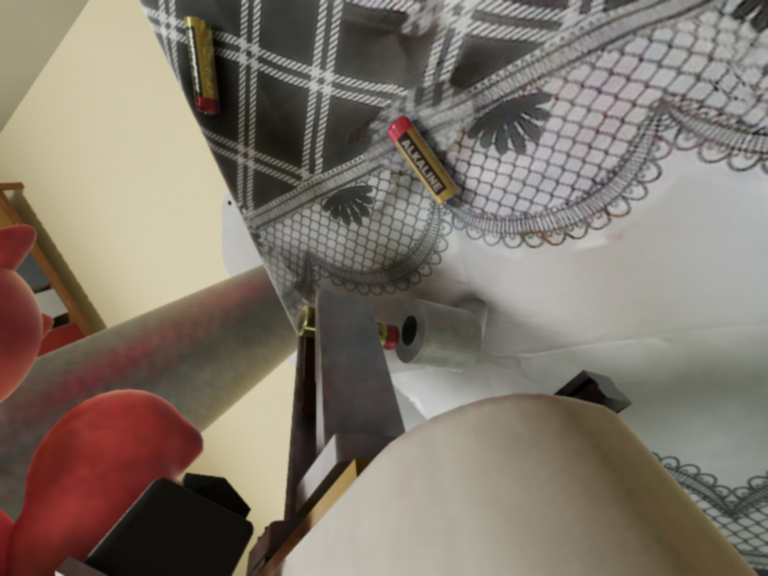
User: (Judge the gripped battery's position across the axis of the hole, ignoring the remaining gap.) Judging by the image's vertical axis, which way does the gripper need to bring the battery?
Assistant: Up
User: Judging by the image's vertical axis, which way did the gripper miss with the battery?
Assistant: Down
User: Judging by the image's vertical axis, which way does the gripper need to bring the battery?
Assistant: Up
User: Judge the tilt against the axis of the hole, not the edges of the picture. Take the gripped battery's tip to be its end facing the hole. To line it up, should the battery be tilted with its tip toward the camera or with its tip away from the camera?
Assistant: Tilt it 5° with its tip toward the camera.
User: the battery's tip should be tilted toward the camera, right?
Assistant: yes
